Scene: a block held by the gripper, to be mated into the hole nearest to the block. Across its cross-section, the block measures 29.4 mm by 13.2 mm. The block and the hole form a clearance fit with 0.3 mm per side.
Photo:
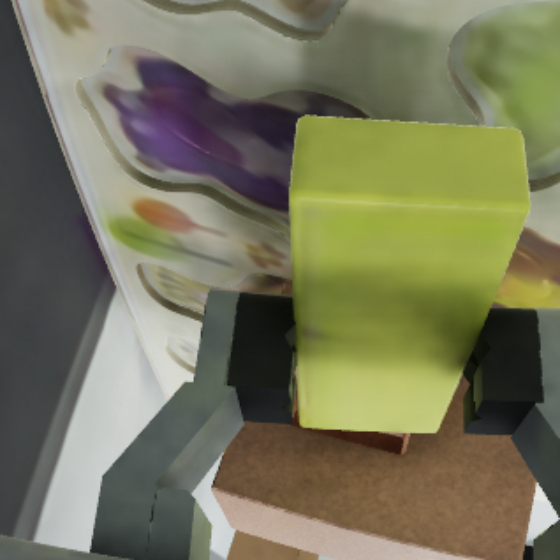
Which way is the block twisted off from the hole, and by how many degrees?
Counterclockwise, 13°
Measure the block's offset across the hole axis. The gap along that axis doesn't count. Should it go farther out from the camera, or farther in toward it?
Farther out from the camera, 1.7 mm.
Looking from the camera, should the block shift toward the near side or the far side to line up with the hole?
Far side
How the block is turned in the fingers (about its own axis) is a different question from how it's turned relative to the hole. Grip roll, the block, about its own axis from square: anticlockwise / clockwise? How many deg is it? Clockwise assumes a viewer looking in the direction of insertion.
1° anticlockwise
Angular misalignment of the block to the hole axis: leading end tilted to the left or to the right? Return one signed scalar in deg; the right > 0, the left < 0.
0
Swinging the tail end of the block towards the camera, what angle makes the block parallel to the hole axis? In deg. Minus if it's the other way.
+1
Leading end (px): (369, 404)
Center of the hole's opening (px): (348, 412)
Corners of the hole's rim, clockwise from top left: (294, 368), (418, 401), (404, 456), (276, 420)
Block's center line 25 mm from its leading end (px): (377, 360)
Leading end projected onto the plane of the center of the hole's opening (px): (365, 422)
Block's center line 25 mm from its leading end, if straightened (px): (378, 362)
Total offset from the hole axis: 4.7 mm
